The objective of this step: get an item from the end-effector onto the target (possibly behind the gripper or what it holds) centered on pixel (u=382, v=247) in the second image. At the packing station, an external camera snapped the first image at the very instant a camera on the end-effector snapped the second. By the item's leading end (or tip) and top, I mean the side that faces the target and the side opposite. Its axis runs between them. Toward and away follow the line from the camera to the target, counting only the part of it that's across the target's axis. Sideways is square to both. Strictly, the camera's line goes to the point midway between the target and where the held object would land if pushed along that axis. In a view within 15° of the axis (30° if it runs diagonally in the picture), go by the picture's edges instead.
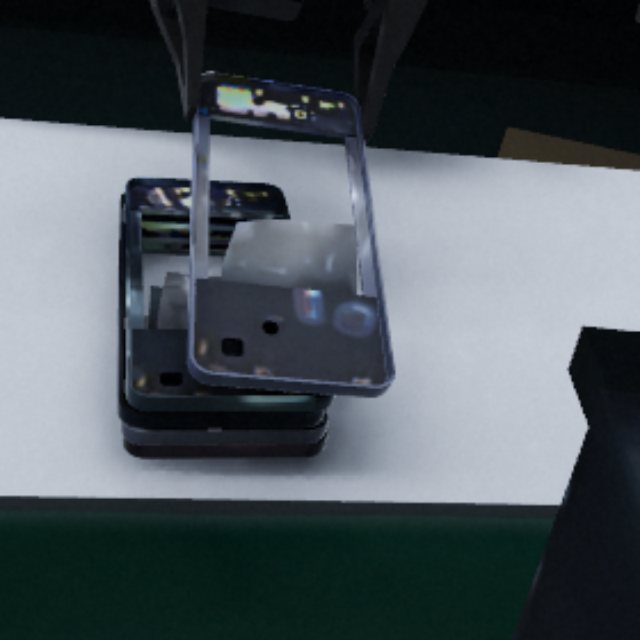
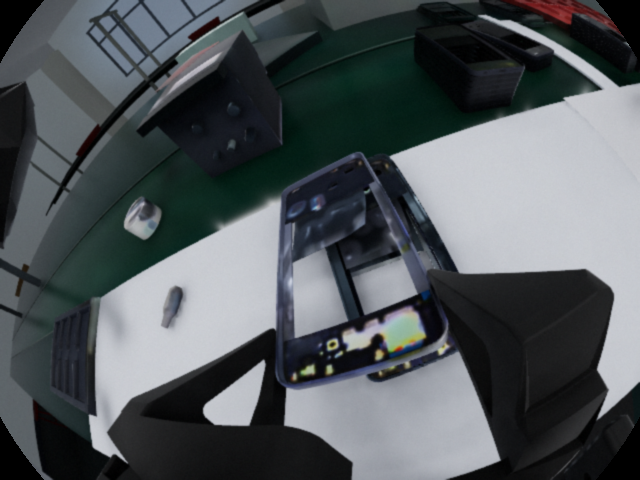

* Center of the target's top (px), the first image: (218, 273)
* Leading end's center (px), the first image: (282, 223)
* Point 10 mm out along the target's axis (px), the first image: (220, 253)
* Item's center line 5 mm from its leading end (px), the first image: (285, 215)
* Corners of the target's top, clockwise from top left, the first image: (124, 176), (282, 184), (341, 399), (125, 399)
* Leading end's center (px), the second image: (337, 239)
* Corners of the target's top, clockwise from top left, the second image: (305, 187), (385, 150), (488, 337), (367, 386)
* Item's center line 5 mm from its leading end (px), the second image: (333, 234)
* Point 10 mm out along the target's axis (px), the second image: (380, 241)
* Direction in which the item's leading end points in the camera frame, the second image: [0.47, 0.63, 0.62]
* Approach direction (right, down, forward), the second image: [0.36, 0.43, 0.83]
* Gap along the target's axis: 0.0279 m
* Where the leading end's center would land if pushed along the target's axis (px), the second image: (349, 256)
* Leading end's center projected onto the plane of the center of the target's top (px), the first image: (274, 279)

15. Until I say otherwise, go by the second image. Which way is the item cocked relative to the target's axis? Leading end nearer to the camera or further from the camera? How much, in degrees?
17.9 degrees nearer

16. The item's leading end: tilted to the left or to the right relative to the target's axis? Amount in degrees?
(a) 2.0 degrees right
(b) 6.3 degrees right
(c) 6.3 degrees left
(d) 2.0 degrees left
a

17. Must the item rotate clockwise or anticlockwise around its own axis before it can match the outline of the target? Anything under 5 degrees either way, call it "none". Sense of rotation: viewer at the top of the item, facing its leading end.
none
